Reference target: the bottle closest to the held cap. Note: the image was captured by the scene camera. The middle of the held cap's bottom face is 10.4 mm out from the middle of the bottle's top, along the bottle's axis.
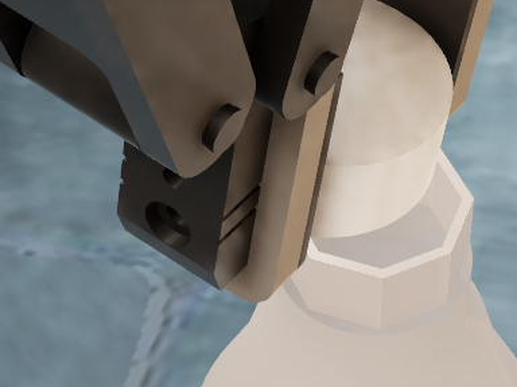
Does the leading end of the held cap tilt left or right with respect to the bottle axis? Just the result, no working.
left
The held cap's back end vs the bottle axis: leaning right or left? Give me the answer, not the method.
right
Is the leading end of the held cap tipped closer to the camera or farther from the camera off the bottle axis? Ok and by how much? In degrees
closer, 1°
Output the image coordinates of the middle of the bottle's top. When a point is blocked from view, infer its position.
(377, 201)
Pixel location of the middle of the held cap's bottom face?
(316, 145)
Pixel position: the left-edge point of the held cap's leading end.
(193, 132)
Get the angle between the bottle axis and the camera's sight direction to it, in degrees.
40°
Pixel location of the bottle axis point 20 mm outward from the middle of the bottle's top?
(382, 97)
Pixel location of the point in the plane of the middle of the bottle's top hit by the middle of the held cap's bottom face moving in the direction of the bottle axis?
(315, 198)
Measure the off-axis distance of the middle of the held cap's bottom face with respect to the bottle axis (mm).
8 mm
